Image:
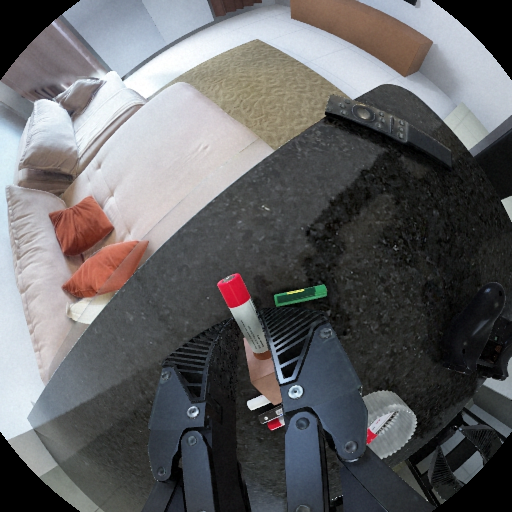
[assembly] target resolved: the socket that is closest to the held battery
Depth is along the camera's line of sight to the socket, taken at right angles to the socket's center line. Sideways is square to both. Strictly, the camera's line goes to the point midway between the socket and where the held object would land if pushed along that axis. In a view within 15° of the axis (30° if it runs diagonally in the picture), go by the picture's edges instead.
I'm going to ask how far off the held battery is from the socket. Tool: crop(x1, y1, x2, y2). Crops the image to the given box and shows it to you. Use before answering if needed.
crop(170, 260, 300, 390)
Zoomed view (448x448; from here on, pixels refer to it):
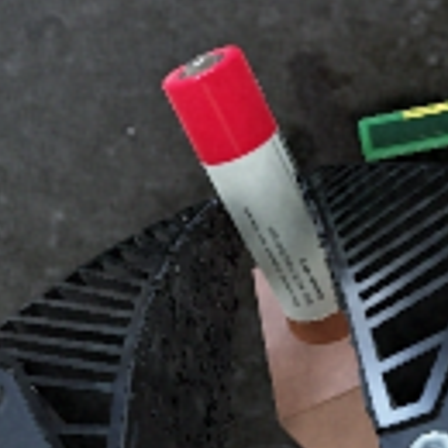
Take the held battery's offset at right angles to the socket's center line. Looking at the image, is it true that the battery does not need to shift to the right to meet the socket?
No
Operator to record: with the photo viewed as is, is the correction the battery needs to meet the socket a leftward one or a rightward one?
Rightward
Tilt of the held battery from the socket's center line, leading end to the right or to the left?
Left
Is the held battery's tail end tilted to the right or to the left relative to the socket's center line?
Right
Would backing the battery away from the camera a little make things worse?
Yes
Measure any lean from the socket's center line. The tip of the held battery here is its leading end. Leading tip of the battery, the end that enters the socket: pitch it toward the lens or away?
Away
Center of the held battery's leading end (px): x=319, y=297
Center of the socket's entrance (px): x=334, y=302
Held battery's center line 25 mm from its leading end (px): x=262, y=188
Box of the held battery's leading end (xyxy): [284, 273, 355, 322]
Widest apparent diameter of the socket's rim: 106 px
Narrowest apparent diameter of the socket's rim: 70 px
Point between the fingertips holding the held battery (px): x=261, y=177
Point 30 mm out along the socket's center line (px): x=255, y=189
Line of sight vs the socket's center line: 48°
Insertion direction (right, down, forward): [0.45, 0.83, 0.34]
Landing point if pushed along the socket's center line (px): x=323, y=302
